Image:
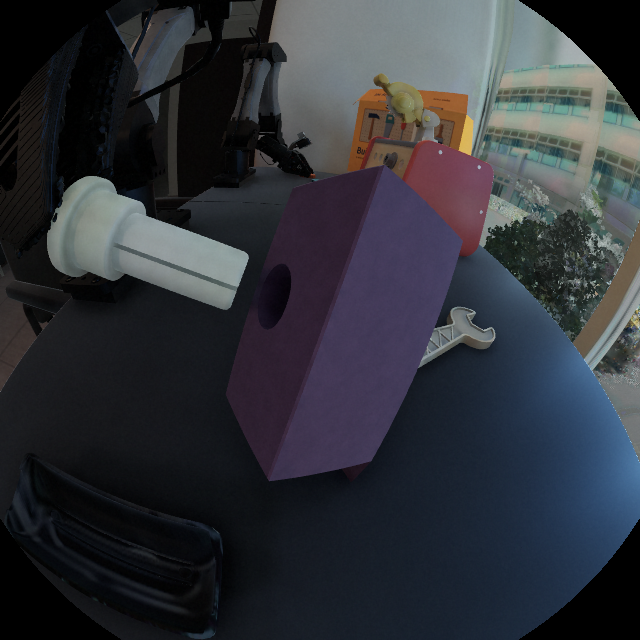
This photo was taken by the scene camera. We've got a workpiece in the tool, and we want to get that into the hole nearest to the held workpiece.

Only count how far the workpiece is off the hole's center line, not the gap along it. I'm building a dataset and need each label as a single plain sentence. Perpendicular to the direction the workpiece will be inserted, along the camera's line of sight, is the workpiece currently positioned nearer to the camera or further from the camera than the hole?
It is positioned nearer to the camera.
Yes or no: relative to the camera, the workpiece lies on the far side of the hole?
No
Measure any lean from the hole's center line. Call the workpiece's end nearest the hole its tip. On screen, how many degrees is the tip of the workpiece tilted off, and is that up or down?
5°, down
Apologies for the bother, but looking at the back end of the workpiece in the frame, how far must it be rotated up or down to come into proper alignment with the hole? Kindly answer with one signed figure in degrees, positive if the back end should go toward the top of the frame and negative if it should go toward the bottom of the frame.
-5°
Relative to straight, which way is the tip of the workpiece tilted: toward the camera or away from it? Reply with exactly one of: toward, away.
toward
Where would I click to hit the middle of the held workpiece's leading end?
[239, 282]
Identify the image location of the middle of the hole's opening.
[272, 296]
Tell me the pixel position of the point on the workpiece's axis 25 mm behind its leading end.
[149, 249]
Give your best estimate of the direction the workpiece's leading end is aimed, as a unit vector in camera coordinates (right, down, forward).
[0.88, 0.32, 0.36]
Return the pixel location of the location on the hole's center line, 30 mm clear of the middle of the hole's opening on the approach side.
[177, 269]
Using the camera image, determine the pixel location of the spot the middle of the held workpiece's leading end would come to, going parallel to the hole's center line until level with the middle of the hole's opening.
[289, 296]
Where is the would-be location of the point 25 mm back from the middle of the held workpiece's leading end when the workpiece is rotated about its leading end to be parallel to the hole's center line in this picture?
[141, 255]
